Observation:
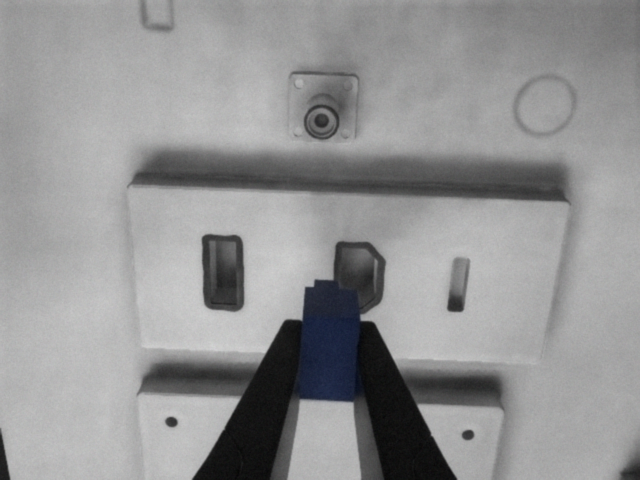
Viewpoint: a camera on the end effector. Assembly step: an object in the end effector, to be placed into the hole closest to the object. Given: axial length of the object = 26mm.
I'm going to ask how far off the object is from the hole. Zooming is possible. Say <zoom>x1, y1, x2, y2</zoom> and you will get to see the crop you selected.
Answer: <zoom>220, 220, 450, 450</zoom>
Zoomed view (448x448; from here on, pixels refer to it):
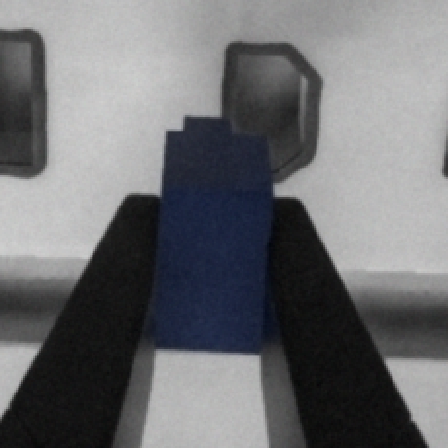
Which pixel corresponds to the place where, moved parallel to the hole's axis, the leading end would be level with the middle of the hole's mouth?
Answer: (212, 129)
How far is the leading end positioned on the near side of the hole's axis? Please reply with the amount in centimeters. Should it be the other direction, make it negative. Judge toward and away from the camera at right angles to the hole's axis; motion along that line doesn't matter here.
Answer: -0.19
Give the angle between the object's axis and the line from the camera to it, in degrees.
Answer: 24.5°
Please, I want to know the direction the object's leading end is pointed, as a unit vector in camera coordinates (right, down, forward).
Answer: [0.01, -0.32, 0.95]
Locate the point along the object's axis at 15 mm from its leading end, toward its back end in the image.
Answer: (211, 225)
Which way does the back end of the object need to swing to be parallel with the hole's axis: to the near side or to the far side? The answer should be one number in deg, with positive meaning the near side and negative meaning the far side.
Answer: -4.4
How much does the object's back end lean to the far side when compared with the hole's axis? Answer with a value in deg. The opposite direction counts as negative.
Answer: -4.4
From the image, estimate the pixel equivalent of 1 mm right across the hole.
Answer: 7.1
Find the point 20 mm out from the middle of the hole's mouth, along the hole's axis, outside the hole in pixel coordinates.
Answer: (275, 186)
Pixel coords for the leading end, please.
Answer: (211, 174)
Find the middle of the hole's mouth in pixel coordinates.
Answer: (270, 115)
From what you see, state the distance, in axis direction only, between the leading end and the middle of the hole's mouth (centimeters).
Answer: 1.32 cm
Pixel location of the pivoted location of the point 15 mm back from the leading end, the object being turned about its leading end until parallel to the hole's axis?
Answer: (210, 234)
